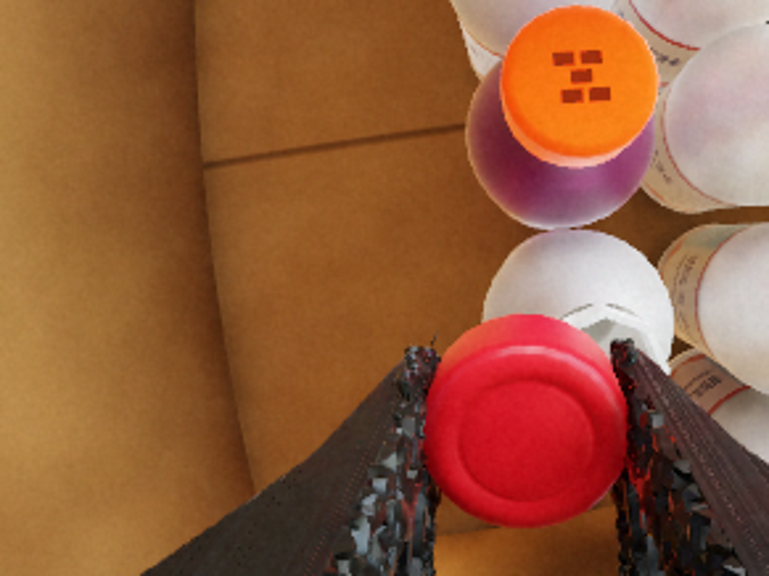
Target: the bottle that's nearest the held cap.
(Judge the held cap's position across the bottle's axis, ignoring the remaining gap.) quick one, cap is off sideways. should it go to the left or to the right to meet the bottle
to the right

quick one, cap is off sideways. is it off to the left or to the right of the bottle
to the left

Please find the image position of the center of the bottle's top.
x=606, y=373

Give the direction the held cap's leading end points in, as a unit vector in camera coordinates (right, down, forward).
[0.00, -0.06, 1.00]

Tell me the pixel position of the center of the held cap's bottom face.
x=524, y=405

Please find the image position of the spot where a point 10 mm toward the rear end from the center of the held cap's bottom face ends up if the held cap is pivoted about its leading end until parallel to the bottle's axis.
x=524, y=424

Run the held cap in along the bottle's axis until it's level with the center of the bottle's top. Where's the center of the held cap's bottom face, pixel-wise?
x=524, y=376

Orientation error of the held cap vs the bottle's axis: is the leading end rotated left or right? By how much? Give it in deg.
1° left

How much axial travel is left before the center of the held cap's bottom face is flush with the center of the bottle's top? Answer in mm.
Unclear from nearly end-on: roughly 14 to 27 mm. A look from the side would settle it.

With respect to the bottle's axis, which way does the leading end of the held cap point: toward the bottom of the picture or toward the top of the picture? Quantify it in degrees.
6° up

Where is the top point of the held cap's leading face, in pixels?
x=525, y=313
